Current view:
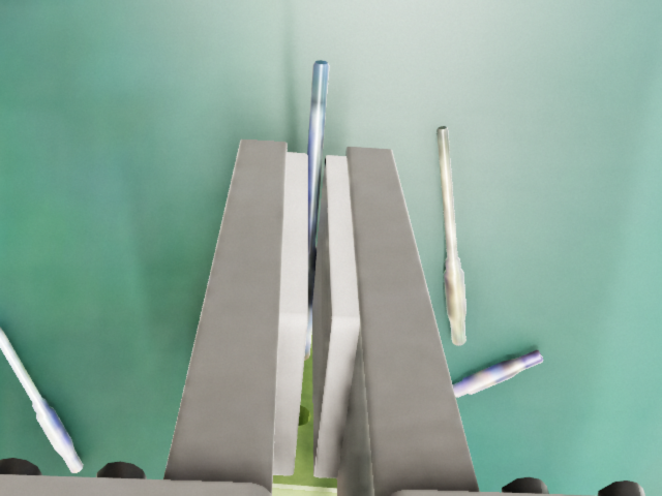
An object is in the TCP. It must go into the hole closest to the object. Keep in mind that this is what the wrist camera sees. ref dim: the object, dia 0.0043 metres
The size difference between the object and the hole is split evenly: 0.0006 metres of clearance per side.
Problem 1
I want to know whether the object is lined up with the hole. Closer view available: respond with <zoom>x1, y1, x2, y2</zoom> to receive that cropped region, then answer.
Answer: <zoom>170, 210, 440, 480</zoom>
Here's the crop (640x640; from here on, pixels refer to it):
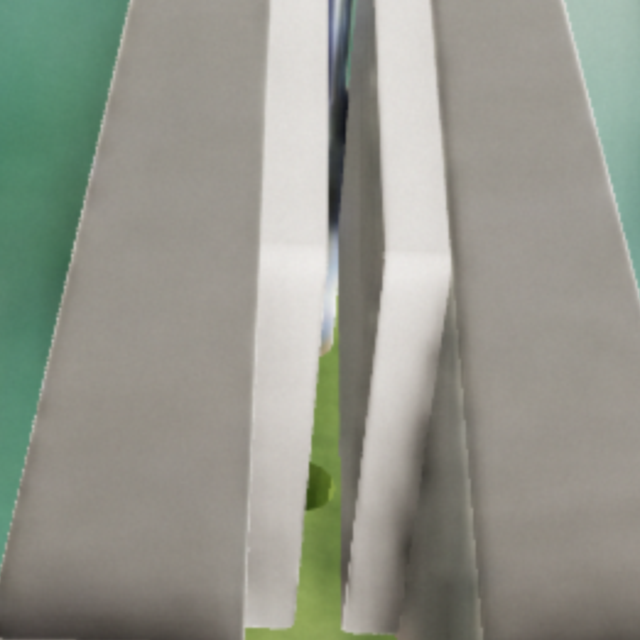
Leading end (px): (310, 347)
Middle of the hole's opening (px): (298, 484)
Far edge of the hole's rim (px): (302, 460)
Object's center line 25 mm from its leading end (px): (331, 46)
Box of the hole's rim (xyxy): [261, 460, 335, 510]
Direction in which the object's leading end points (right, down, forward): [-0.08, 0.85, 0.52]
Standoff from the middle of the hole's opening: 0.0112 m
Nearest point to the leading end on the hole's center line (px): (318, 364)
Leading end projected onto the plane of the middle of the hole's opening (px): (291, 466)
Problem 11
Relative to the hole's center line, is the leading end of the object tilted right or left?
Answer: Right
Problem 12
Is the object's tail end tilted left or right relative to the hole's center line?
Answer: Left
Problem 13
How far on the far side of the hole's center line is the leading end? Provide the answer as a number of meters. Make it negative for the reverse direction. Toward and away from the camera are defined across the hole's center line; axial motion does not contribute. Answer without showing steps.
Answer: 0.0018
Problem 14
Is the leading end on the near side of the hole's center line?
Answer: No
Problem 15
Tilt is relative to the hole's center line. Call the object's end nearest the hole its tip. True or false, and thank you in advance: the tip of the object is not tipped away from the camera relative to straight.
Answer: False
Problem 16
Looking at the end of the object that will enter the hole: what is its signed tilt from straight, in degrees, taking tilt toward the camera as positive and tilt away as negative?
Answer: -3°
